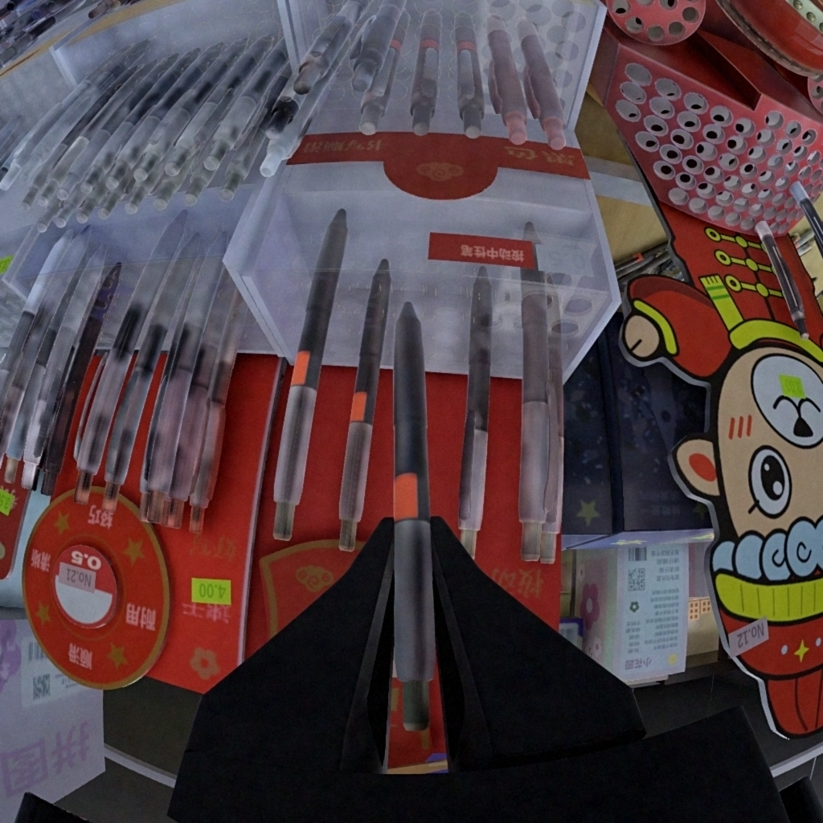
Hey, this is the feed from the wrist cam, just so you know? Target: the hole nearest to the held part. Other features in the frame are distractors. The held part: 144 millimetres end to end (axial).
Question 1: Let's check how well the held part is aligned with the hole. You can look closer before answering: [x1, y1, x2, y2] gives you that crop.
[380, 280, 500, 400]
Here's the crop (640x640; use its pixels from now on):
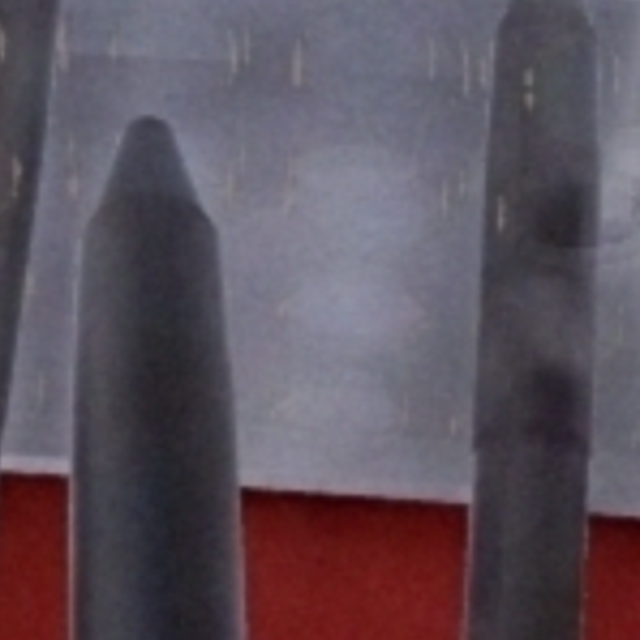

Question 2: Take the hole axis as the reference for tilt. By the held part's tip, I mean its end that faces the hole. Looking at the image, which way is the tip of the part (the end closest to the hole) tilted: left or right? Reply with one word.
left

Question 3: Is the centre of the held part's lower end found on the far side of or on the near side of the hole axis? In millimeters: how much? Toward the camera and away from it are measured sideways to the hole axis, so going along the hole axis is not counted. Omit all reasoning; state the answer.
2.4 mm to the far side

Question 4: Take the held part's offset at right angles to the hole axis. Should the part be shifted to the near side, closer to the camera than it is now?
Yes

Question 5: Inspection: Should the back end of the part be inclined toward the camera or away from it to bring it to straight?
The back end should be inclined 14° away from the camera.

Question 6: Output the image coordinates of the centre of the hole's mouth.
[147, 64]

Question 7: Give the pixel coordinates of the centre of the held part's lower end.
[147, 127]

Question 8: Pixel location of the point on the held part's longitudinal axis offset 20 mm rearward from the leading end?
[151, 315]

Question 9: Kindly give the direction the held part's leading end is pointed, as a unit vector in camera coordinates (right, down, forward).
[-0.02, -0.81, 0.58]

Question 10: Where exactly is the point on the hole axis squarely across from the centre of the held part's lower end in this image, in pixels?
[142, 107]

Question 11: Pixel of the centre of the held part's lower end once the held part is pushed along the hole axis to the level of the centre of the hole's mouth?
[152, 84]

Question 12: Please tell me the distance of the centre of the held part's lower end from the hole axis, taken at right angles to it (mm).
2.5
